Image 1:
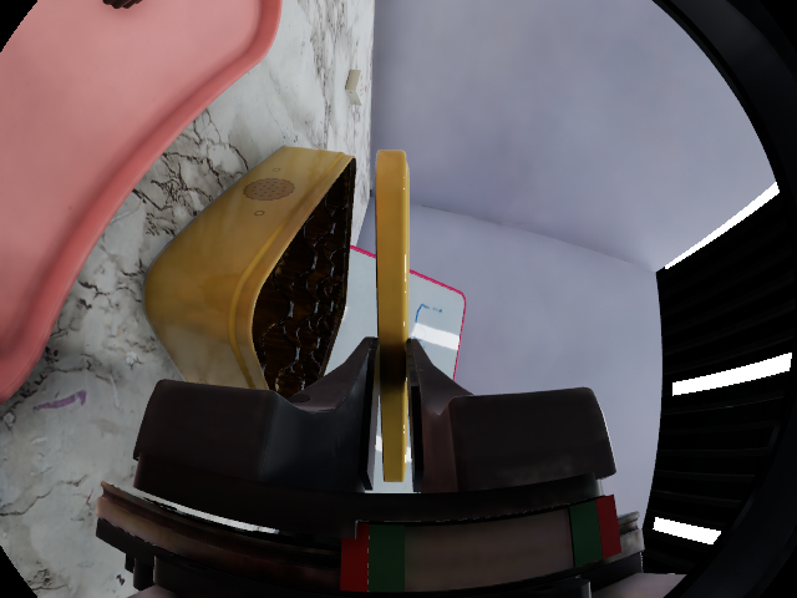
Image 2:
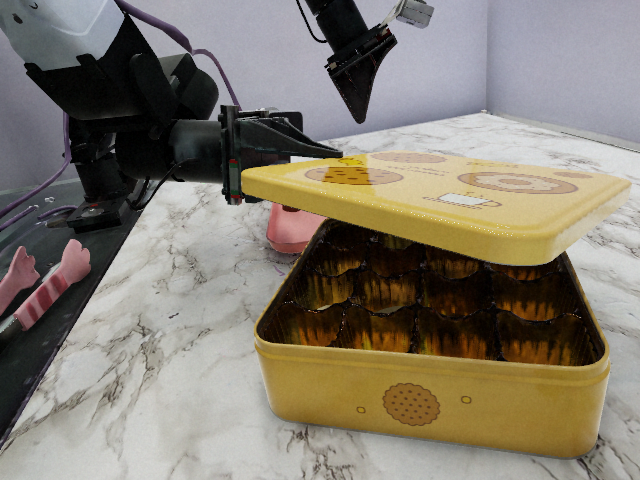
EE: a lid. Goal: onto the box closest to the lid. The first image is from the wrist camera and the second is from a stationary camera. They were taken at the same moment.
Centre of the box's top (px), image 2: (420, 264)
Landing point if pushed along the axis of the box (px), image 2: (435, 256)
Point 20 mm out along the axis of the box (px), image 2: (419, 237)
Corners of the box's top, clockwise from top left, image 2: (325, 214), (547, 209), (624, 373), (240, 342)
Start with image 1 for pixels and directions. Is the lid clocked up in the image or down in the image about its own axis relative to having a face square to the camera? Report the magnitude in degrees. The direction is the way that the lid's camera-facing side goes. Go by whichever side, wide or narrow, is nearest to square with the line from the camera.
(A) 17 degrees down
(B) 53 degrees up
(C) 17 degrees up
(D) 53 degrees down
A
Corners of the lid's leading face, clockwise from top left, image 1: (374, 141), (389, 179), (391, 359), (383, 496)
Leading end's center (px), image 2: (433, 193)
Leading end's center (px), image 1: (386, 301)
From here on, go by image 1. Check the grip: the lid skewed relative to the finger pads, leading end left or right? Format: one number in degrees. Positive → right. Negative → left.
-90
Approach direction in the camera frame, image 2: [0.14, 0.89, 0.43]
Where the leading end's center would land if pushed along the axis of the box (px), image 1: (324, 289)
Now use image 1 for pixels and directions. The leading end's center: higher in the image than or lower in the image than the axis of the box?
Higher
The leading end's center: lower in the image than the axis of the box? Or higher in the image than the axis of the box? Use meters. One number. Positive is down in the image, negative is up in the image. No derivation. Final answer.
-0.0146
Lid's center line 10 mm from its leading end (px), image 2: (435, 178)
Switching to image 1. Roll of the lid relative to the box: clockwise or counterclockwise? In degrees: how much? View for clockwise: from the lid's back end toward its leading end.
Clockwise, 27 degrees
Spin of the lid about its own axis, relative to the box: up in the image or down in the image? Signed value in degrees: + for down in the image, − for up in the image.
-27
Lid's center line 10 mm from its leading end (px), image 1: (400, 301)
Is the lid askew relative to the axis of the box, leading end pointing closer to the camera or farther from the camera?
Farther
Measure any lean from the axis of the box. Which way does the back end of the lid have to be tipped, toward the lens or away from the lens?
Away from the lens
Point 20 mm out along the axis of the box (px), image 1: (347, 314)
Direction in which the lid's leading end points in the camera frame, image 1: [-1.00, 0.00, 0.01]
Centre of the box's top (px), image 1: (321, 309)
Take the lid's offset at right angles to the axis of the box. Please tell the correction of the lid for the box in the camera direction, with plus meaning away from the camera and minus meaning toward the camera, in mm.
+2.3 mm
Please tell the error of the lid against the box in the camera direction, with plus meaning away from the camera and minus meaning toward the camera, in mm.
-2.3 mm
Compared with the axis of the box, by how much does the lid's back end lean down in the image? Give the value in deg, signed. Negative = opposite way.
-11
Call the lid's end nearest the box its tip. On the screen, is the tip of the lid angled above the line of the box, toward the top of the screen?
No
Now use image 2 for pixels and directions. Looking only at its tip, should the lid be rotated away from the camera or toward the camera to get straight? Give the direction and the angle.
Away from the camera, 8°
